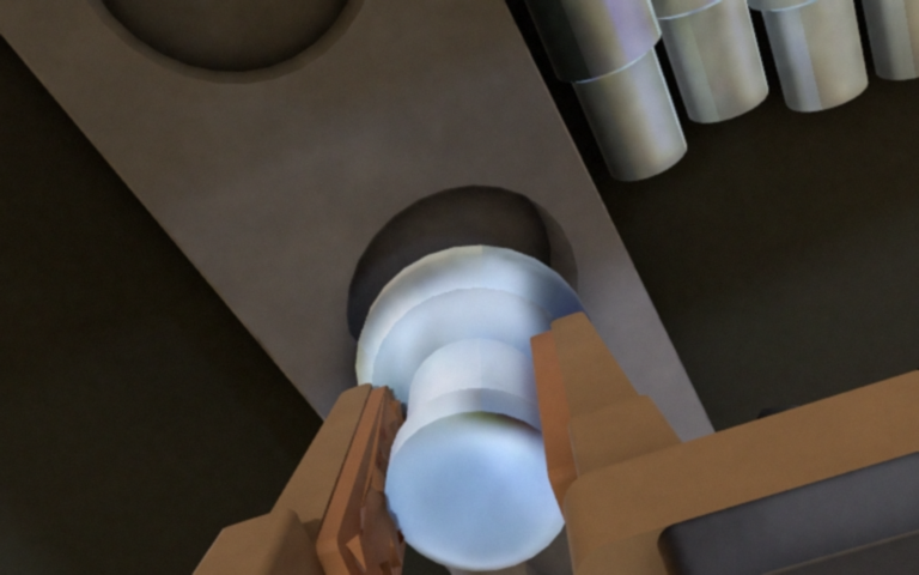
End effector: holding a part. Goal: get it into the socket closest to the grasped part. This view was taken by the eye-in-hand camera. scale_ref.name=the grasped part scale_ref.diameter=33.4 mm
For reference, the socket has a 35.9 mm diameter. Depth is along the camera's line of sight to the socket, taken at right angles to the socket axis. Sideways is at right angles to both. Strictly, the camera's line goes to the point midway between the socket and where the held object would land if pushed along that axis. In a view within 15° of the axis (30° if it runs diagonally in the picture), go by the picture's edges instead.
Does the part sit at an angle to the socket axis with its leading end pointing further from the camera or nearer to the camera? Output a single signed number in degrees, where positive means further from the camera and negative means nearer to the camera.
12

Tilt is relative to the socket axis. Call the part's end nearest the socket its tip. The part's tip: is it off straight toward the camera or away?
Away, by 12°.

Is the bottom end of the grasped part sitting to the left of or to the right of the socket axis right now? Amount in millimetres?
Left, 3 mm

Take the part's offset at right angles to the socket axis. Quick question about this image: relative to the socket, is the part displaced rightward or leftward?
It's displaced leftward.

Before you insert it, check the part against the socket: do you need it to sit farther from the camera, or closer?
Closer

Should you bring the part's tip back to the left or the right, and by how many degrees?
The left, 13°
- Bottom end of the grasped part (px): (477, 358)
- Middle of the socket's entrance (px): (466, 302)
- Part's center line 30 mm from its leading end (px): (478, 477)
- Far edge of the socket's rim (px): (523, 383)
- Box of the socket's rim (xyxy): [347, 185, 577, 407]
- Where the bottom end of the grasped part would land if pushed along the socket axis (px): (460, 333)
